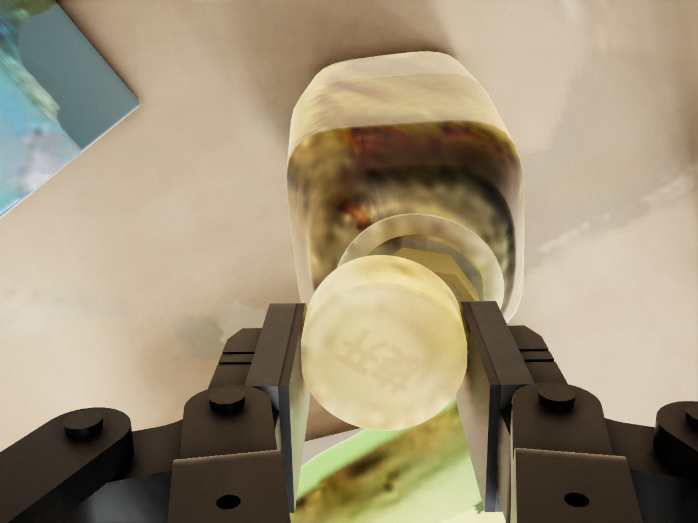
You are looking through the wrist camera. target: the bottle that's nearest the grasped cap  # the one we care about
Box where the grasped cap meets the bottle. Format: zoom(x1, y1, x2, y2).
zoom(240, 150, 560, 470)
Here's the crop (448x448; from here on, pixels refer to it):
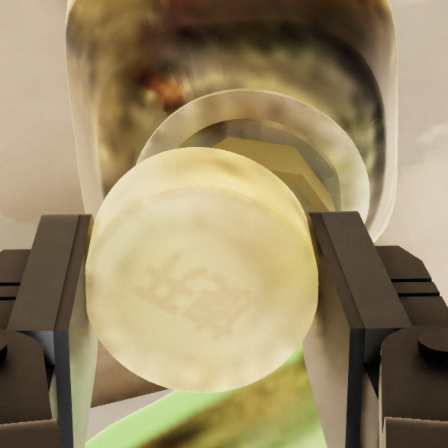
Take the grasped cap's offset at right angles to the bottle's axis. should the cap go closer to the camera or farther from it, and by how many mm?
farther from the camera, 1.6 mm
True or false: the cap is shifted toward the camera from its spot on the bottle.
True
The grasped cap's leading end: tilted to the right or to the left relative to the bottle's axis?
Left
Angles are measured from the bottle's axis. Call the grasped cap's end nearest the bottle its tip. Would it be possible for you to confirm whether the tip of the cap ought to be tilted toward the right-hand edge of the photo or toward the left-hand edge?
It ought to be tilted toward the right-hand edge.
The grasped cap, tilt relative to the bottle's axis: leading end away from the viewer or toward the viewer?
Away
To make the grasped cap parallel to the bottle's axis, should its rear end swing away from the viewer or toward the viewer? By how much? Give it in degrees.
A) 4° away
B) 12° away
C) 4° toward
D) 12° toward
A
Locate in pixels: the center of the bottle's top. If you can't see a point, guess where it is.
[251, 245]
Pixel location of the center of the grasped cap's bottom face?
[199, 246]
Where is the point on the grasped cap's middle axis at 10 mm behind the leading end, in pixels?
[204, 277]
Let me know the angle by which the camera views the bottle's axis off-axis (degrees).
27
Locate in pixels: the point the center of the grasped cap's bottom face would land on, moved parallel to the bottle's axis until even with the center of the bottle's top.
[199, 240]
